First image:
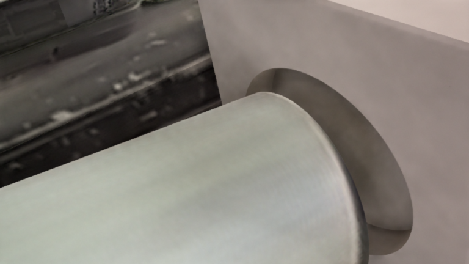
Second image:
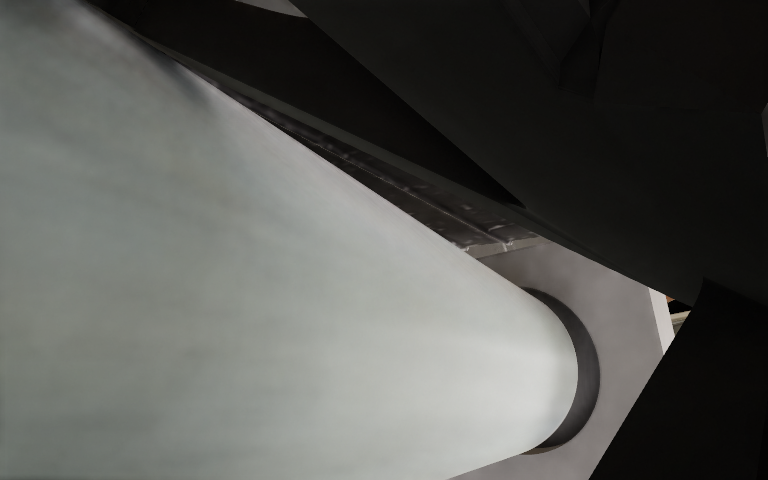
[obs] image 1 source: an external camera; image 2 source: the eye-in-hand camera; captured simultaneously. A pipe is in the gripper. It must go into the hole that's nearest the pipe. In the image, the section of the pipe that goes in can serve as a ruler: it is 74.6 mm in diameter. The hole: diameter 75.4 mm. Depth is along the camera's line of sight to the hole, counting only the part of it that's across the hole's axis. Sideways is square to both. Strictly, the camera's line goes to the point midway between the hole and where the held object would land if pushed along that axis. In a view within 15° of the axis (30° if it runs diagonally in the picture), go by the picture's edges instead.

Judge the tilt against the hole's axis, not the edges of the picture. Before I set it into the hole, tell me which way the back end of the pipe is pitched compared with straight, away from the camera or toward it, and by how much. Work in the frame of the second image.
Toward the camera by 10°
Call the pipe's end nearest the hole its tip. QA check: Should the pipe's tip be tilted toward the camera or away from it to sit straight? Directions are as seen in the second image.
The tip should be tilted 10° toward the camera.
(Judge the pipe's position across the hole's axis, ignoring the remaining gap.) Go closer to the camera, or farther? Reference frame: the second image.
Closer.
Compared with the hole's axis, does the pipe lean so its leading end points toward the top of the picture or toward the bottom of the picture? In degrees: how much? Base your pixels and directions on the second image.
down, 6 degrees
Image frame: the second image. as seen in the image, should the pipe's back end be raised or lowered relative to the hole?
it should be lowered.
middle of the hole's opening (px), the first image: (317, 165)
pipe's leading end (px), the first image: (291, 194)
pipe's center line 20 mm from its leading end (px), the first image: (243, 218)
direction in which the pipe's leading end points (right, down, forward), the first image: [0.84, -0.34, 0.43]
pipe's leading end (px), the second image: (490, 368)
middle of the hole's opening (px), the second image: (514, 369)
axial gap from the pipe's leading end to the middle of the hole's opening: 11.5 mm
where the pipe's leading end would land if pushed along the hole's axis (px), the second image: (500, 366)
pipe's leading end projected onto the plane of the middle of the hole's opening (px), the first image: (314, 175)
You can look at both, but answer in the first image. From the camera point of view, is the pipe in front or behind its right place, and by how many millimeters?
Behind, 6.3 mm
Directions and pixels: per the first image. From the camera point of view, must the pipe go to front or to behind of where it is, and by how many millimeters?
To front, 6.3 mm
